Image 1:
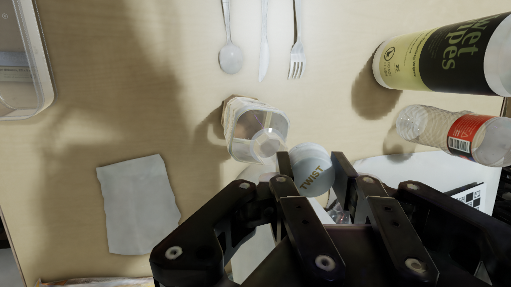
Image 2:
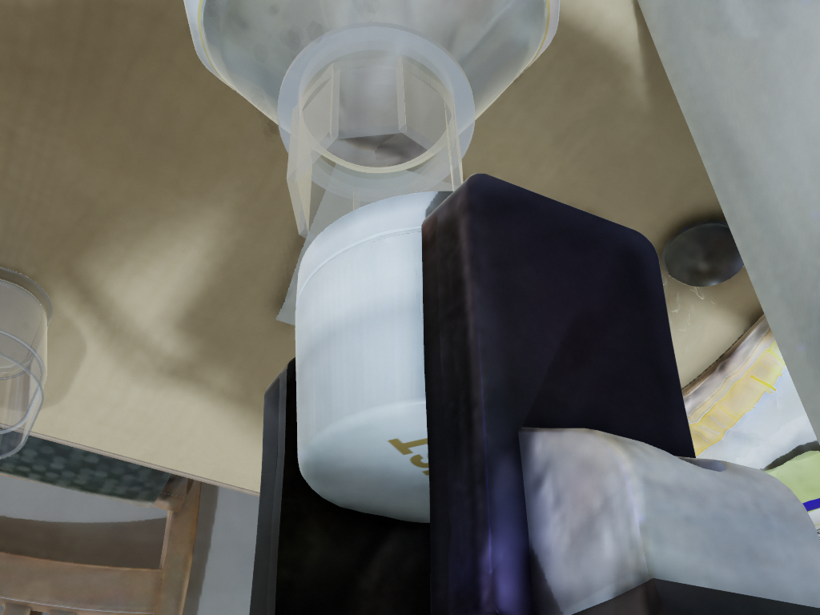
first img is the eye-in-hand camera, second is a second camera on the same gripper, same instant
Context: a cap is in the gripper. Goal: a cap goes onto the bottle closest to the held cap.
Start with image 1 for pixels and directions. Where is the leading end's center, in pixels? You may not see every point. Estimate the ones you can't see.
(306, 162)
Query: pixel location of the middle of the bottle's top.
(272, 152)
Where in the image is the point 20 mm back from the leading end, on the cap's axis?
(311, 176)
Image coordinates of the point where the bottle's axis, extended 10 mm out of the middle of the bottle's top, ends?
(276, 156)
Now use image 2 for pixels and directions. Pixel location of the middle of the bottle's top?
(378, 199)
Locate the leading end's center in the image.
(439, 285)
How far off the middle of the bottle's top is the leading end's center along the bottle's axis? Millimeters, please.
33.5 mm
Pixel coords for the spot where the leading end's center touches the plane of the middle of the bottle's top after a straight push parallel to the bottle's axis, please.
(424, 113)
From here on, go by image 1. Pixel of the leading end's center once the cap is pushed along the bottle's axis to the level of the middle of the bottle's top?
(291, 149)
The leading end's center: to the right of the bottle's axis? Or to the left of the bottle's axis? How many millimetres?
right, 15.6 mm
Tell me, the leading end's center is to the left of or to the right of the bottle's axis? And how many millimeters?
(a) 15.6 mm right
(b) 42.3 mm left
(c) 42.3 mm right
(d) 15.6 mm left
a
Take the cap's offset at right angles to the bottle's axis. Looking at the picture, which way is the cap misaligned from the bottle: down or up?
Up
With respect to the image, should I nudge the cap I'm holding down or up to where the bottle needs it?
down
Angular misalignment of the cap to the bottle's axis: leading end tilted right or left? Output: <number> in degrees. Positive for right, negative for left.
11
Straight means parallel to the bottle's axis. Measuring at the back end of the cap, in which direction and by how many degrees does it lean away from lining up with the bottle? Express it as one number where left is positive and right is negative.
+11°
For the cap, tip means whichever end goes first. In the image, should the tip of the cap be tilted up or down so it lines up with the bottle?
down
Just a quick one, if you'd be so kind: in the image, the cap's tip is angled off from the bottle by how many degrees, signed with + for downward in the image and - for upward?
-6°
